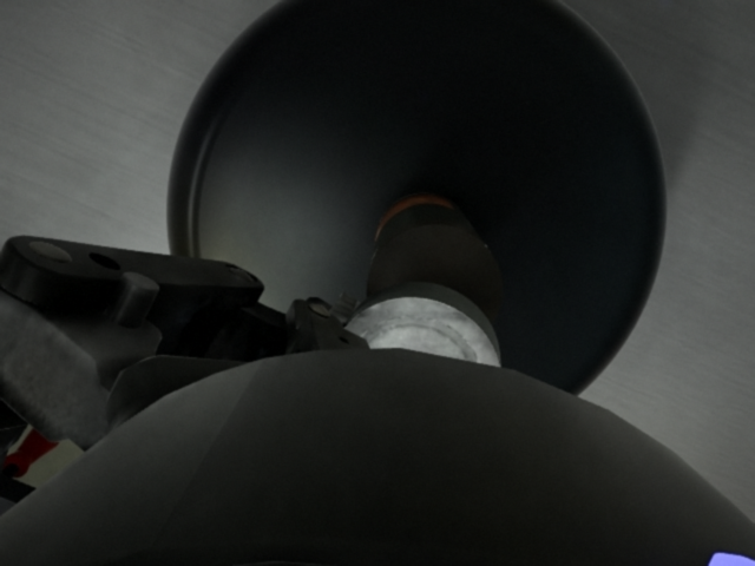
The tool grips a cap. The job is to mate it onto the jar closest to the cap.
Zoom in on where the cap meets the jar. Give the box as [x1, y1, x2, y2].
[230, 150, 620, 540]
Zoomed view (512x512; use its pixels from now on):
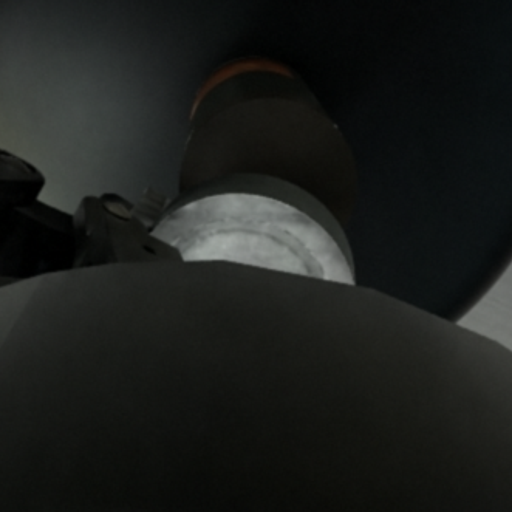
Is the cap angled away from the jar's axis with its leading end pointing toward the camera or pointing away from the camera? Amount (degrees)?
Toward, 1°
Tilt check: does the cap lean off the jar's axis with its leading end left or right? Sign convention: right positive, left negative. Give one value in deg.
7
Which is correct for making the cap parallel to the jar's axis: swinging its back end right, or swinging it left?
Right
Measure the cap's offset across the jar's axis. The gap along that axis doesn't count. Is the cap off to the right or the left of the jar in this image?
The left
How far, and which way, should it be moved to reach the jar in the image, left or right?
6 mm right
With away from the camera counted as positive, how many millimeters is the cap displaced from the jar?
8 mm
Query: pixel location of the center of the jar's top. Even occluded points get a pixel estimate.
[267, 186]
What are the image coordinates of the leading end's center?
[246, 274]
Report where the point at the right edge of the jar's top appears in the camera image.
[358, 177]
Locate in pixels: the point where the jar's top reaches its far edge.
[276, 271]
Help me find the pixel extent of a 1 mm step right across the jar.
4.5
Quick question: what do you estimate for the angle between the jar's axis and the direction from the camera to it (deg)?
16°
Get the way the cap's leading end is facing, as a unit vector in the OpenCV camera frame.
[0.15, -0.28, 0.95]
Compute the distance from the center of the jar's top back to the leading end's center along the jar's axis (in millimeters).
32 mm
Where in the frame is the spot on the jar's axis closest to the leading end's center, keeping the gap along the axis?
[275, 231]
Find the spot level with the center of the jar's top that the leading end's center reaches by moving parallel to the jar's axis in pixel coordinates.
[243, 223]
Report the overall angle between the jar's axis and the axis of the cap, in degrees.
7°
